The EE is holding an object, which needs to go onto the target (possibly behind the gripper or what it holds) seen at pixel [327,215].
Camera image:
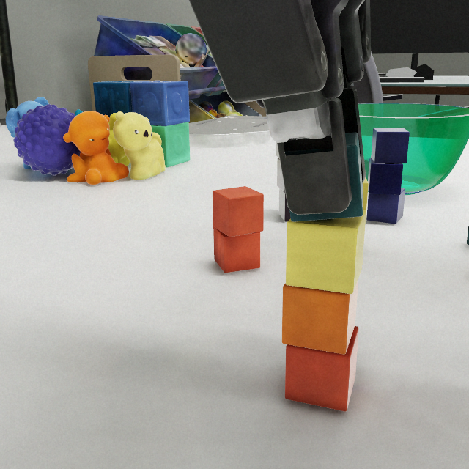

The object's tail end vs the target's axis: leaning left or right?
left
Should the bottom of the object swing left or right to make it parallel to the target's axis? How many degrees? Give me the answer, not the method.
left, 8°
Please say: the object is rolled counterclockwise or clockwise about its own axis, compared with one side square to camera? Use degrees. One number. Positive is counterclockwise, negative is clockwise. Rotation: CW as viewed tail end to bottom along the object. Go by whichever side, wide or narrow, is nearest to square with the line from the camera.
-6
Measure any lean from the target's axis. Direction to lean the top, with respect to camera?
Away from the camera.
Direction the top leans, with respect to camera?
Toward the camera.
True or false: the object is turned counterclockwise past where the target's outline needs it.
True
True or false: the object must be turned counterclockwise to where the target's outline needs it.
False
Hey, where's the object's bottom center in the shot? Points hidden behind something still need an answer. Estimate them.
(328, 208)
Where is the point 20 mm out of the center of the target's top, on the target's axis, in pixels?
(330, 163)
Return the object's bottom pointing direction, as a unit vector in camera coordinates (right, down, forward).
[0.16, 0.93, 0.34]
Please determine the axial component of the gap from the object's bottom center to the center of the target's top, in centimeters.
0.3 cm
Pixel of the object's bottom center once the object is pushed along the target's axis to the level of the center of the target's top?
(328, 215)
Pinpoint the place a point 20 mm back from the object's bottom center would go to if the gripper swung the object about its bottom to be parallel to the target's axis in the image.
(331, 155)
